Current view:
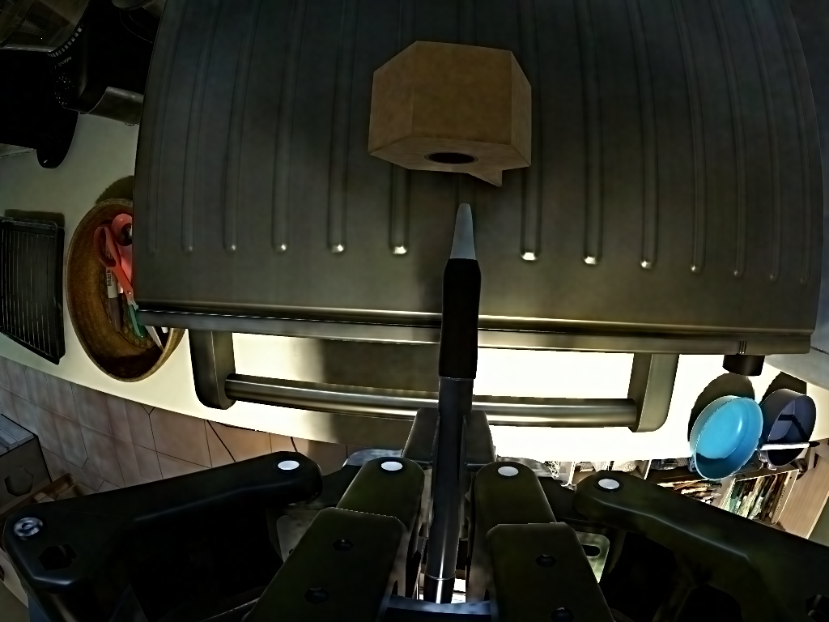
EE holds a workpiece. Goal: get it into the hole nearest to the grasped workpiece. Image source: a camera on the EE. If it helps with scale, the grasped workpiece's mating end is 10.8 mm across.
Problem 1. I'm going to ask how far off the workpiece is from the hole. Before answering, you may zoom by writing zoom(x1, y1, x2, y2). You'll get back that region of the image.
zoom(390, 90, 670, 370)
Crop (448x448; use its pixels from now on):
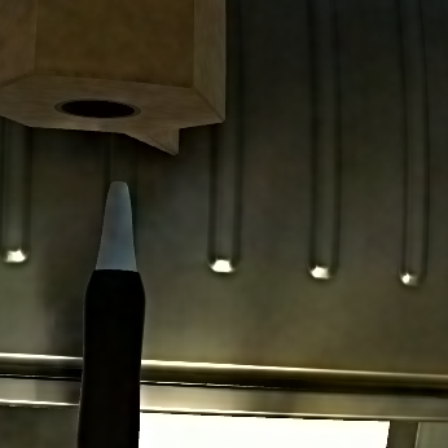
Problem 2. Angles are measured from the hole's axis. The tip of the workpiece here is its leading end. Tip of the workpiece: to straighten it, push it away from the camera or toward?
Toward
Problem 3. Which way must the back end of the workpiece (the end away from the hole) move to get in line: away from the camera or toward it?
Away from the camera
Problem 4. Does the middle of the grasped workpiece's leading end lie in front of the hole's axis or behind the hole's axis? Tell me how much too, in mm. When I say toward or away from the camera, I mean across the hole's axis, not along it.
8 mm in front
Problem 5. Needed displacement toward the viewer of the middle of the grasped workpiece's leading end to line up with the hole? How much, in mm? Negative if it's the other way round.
-8
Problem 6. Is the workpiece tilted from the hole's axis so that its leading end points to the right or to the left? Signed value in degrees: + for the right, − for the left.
-1
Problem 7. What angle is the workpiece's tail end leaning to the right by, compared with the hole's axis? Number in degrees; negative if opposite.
1
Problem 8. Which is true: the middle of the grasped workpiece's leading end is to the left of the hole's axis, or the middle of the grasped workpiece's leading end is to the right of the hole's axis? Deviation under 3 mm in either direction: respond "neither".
right
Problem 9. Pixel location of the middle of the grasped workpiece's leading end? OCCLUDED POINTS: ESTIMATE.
[119, 183]
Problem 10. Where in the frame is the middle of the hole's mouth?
[97, 109]
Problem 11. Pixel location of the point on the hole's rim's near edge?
[97, 100]
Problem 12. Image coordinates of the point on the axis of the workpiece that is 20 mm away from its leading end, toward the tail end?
[115, 295]
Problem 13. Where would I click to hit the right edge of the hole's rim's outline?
[134, 111]
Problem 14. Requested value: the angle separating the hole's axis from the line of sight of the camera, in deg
77
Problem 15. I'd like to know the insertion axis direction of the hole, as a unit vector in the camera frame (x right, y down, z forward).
[0.05, -0.99, -0.16]
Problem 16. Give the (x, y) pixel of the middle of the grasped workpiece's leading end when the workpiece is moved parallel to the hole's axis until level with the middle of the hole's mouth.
[122, 100]
